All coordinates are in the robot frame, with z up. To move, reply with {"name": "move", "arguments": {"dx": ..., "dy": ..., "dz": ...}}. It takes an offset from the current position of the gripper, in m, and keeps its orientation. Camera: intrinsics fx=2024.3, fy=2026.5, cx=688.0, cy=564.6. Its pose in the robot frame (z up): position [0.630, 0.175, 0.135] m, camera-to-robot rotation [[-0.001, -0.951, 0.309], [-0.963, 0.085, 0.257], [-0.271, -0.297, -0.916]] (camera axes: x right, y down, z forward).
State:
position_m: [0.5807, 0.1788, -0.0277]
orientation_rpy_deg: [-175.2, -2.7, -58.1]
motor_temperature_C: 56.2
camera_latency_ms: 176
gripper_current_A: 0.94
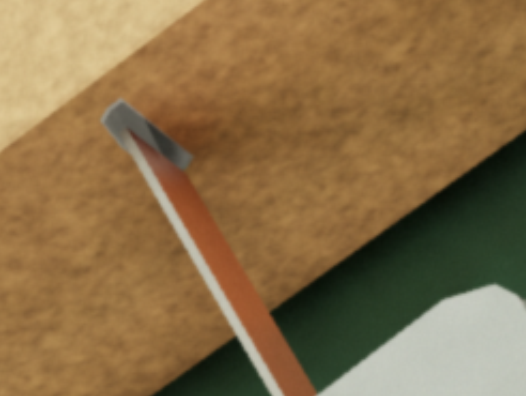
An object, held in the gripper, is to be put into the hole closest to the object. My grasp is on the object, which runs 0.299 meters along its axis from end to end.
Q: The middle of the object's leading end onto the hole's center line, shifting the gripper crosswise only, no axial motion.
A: {"name": "move", "arguments": {"dx": 0.0000, "dy": 0.0000, "dz": 0.0007}}
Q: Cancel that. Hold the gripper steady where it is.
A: {"name": "move", "arguments": {"dx": 0.0000, "dy": 0.0000, "dz": 0.0000}}
